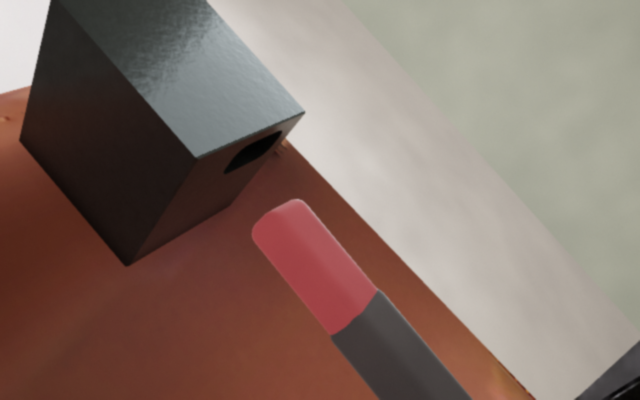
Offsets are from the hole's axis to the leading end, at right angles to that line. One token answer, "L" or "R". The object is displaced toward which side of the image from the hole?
L
